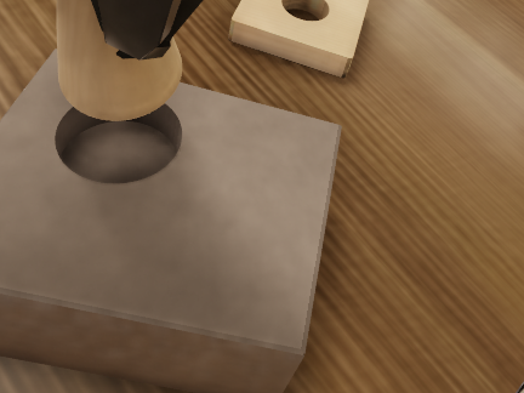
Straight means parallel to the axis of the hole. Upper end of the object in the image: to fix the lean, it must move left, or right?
right
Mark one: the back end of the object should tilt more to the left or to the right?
right
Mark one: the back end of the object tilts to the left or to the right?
left
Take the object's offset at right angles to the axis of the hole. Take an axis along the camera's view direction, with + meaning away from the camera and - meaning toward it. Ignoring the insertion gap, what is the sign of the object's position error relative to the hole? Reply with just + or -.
+
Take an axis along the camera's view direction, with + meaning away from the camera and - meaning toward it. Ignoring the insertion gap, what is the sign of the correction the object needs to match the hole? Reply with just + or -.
-
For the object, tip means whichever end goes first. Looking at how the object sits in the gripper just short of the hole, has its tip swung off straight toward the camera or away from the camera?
Its tip has swung 14.3° away from the camera.
